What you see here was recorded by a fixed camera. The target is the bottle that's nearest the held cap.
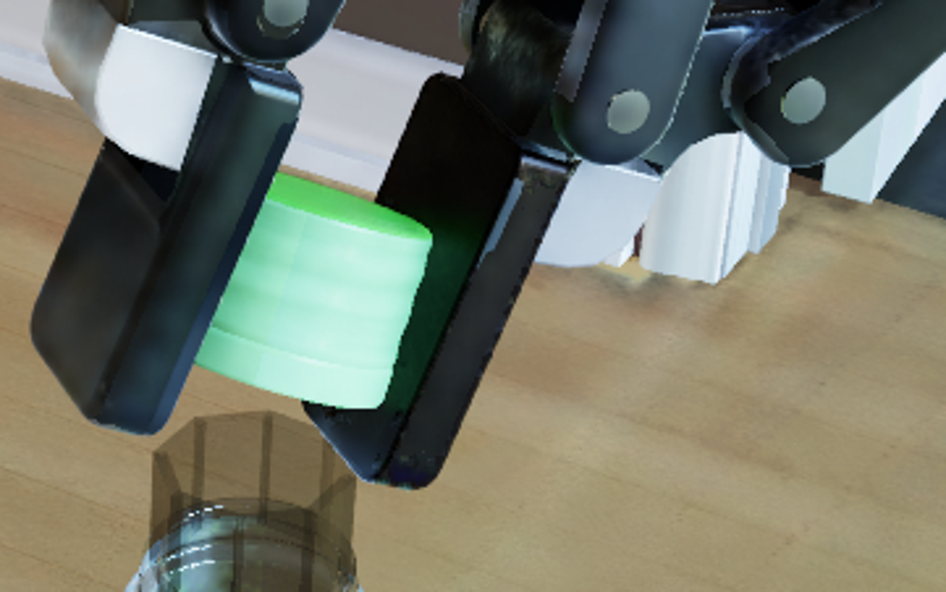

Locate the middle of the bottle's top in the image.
(254, 464)
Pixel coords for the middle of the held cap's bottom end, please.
(256, 365)
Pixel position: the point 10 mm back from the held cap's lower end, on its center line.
(287, 268)
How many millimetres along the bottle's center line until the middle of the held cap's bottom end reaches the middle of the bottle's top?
12 mm
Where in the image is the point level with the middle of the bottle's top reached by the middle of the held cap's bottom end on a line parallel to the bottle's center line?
(251, 465)
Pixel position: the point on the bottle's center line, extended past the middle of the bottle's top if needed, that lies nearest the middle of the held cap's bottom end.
(260, 364)
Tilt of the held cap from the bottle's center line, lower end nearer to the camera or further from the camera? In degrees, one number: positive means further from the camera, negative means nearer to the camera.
-22.9
